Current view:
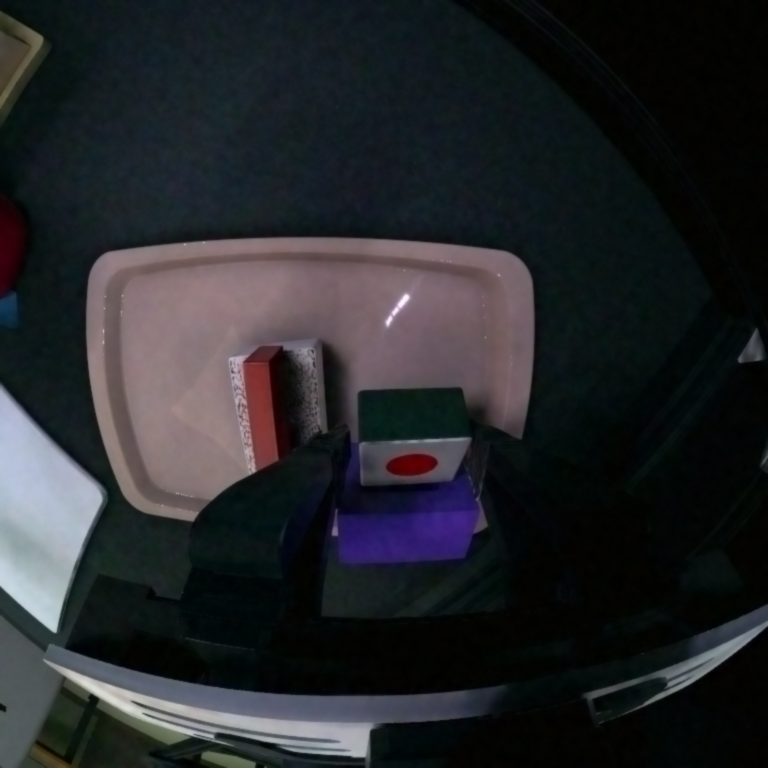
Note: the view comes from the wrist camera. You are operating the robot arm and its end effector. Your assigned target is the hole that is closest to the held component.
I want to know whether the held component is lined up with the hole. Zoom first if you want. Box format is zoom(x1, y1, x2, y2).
zoom(330, 330, 530, 530)
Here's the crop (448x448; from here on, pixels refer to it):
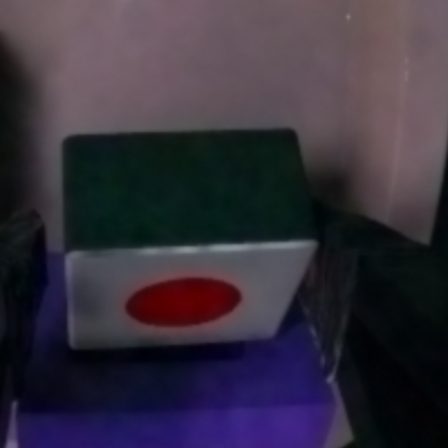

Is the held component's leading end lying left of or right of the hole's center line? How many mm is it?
0 mm

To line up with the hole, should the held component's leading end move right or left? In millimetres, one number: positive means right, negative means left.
0

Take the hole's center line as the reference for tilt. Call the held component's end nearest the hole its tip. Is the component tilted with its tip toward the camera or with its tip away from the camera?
It's tilted 22.5° with its tip away from the camera.

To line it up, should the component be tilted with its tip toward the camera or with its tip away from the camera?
Tilt it 22.5° with its tip toward the camera.

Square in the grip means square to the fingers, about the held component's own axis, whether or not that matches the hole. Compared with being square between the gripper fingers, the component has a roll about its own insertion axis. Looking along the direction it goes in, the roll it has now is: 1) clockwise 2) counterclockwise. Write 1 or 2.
2

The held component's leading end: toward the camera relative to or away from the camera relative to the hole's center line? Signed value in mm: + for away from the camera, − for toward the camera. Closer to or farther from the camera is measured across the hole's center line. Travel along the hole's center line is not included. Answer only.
0

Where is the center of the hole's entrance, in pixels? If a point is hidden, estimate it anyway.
[168, 320]

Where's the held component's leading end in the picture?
[168, 296]

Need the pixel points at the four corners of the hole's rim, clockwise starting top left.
[64, 283], [257, 280], [279, 357], [66, 363]

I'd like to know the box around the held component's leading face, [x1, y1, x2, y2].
[66, 243, 275, 351]

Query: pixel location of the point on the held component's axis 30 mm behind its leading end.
[180, 210]

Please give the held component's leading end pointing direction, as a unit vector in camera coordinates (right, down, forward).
[-0.01, 0.61, 0.79]

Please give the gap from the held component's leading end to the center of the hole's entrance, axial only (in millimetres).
6 mm

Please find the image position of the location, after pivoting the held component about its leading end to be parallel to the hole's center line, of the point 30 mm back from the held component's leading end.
[183, 158]

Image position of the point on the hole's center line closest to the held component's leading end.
[171, 297]

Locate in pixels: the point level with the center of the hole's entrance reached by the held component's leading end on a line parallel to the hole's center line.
[166, 319]
